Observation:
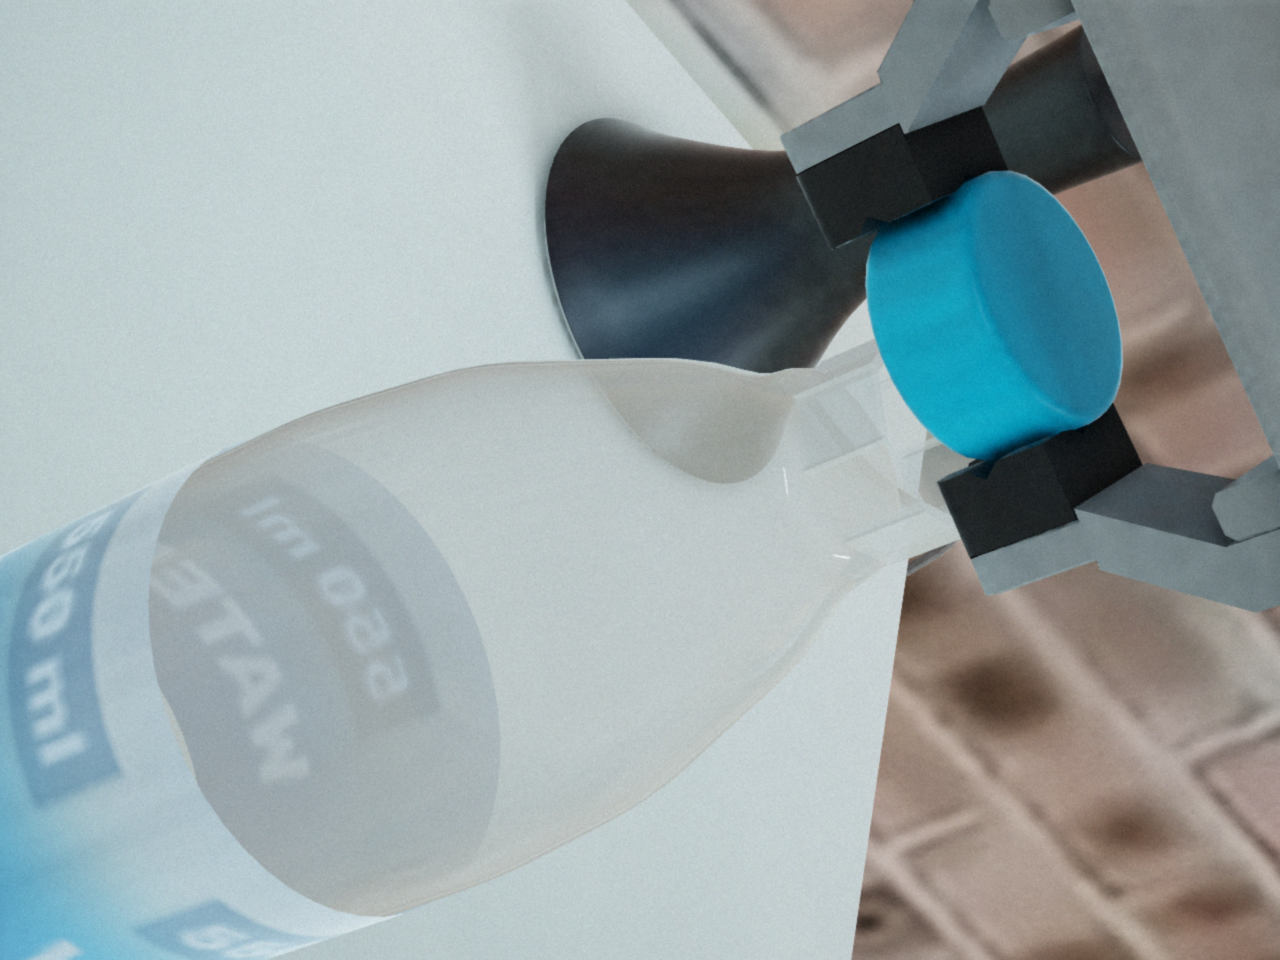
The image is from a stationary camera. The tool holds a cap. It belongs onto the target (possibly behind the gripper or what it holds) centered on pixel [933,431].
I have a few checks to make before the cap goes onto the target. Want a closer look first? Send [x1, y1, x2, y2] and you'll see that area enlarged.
[650, 100, 1270, 720]
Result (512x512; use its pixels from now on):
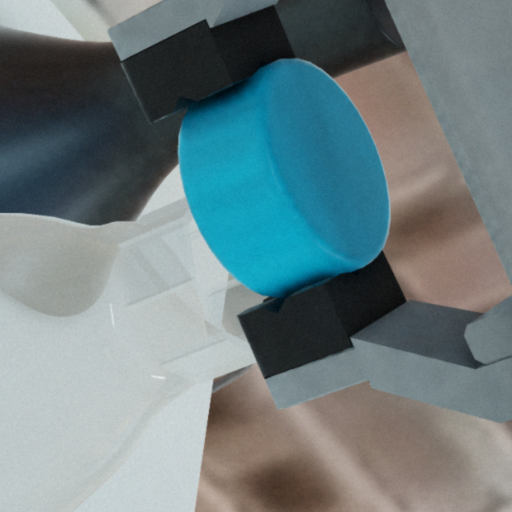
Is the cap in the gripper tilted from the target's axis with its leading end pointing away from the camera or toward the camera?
Away
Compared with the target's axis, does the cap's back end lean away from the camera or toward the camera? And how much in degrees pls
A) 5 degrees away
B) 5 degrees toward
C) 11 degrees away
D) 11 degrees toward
B
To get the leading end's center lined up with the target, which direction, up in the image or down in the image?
Down
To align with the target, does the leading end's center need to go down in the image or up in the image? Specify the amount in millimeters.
Down, 9.6 mm
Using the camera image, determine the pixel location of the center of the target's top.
[234, 273]
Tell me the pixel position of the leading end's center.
[242, 196]
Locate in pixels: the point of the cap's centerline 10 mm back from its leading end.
[300, 172]
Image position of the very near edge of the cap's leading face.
[188, 217]
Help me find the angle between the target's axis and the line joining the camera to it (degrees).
64 degrees
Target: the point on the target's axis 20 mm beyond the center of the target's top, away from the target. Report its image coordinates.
[355, 224]
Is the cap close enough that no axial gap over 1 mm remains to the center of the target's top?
No
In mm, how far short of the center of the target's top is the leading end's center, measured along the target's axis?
5.0 mm
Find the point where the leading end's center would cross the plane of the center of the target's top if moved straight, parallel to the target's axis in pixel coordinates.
[213, 209]
